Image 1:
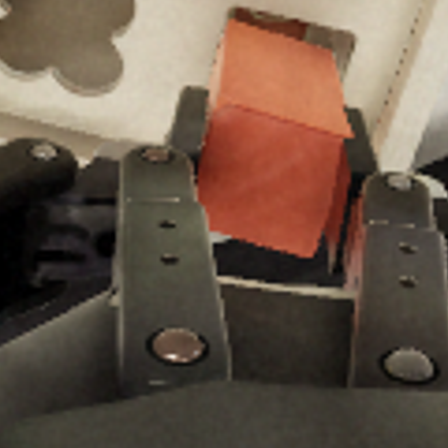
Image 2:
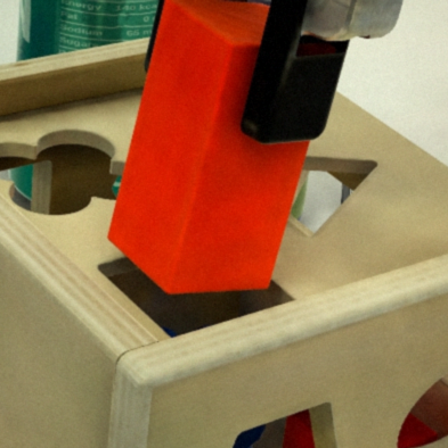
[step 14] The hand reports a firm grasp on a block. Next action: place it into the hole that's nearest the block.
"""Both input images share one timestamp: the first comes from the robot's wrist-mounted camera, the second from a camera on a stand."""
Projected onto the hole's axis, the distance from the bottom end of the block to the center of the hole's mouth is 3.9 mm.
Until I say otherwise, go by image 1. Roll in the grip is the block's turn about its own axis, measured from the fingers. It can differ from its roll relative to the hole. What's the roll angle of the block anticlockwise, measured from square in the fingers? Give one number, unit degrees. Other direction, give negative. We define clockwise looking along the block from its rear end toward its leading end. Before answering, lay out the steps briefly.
Across its leading end, its midline runs from [212, 68] to [316, 98]
Square in the fingers, that would run from [210, 77] to [318, 90]
So it's rolled about 10° clockwise
Answer: -10

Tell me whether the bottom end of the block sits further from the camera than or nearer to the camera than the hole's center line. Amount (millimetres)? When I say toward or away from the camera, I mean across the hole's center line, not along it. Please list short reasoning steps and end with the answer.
Image 1: leading end at [264, 83], hole at [277, 75]
Image 2: leading end at [186, 264], hole at [196, 284]
Let g be the gap along the axis, d the offset away from image 1's camera, and s the offset to the right in image 1
s ≈ -3.5 mm
In image 1 it looks 2.1 mm out along the axis: 0.51 g + 0.86 d + 0.01 s = 2.1
In image 2 it looks 4.4 mm out along the axis: 0.84 g - 0.42 d - 0.33 s = 4.4
Solving: g = 3.9 mm, d = 0.1 mm
Answer: Further, 0.1 mm

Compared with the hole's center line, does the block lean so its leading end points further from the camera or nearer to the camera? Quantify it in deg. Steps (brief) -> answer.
Leading end at [264, 83]
50 mm back along its center line: [267, 163]
If it were straight, that would be at [263, 203]
The difference has a component of 36.4 px nearer to the camera
At about 3.68 px/mm, that's 36.4 / 3.68 = 9.9 mm
Its rear end leans asin(9.9 / 50) = 11° that way, so its leading end points further from the camera
Answer: Further, 11 deg

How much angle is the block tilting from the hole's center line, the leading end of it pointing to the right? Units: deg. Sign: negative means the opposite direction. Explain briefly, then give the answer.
Leading end at [264, 83]
50 mm back along its center line: [267, 163]
If it were straight, that would be at [263, 203]
The difference has a component of 4.4 px to the right
At about 4.72 px/mm, that's 4.4 / 4.72 = 0.9 mm
Its rear end leans asin(0.9 / 50) = 1° that way, so its leading end points to the left
Answer: -1

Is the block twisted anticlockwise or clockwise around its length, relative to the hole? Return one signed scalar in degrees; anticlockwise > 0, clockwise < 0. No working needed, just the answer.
-3

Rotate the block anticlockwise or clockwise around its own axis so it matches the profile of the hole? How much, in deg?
Anticlockwise, 3 deg

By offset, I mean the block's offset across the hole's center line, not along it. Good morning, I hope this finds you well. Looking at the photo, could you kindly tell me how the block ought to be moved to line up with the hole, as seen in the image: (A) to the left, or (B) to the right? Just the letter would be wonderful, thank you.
B

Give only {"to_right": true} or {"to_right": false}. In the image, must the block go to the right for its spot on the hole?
{"to_right": true}
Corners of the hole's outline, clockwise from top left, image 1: [229, 4], [358, 33], [322, 140], [200, 114]
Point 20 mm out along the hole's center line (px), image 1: [278, 116]
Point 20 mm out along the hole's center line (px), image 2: [205, 211]
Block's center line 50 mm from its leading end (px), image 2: [239, 65]
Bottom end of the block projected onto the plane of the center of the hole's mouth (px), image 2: [185, 278]
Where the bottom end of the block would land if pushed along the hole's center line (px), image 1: [264, 76]

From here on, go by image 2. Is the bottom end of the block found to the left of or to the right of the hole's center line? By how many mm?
Left, 2.9 mm

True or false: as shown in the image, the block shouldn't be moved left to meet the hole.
True
